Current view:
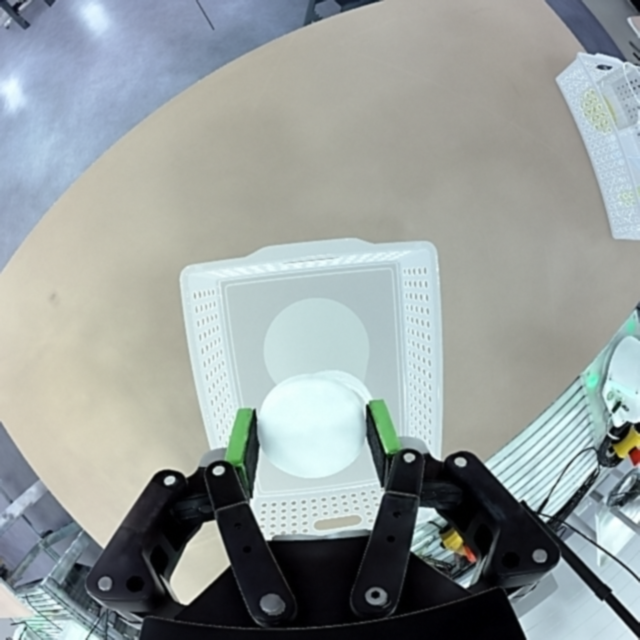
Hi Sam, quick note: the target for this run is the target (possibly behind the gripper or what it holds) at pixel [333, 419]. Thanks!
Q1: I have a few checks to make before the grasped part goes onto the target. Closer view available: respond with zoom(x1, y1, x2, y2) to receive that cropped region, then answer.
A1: zoom(200, 290, 410, 500)
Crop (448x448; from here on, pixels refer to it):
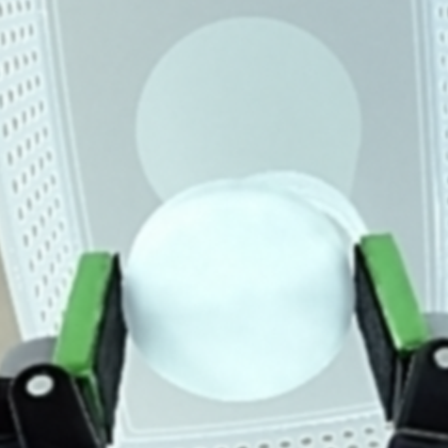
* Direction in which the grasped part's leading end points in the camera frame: [-0.05, -0.13, 0.99]
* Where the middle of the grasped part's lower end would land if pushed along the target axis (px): (237, 280)
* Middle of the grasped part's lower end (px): (238, 282)
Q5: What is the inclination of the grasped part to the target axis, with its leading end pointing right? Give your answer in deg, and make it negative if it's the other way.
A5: +1
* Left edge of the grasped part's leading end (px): (129, 296)
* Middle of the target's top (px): (284, 276)
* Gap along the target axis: 1.1 mm
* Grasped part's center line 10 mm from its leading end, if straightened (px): (239, 300)
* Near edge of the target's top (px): (271, 187)
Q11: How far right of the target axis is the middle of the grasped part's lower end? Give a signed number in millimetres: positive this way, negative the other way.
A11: -11.2
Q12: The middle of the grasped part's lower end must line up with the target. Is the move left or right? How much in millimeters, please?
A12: 11.2 mm right
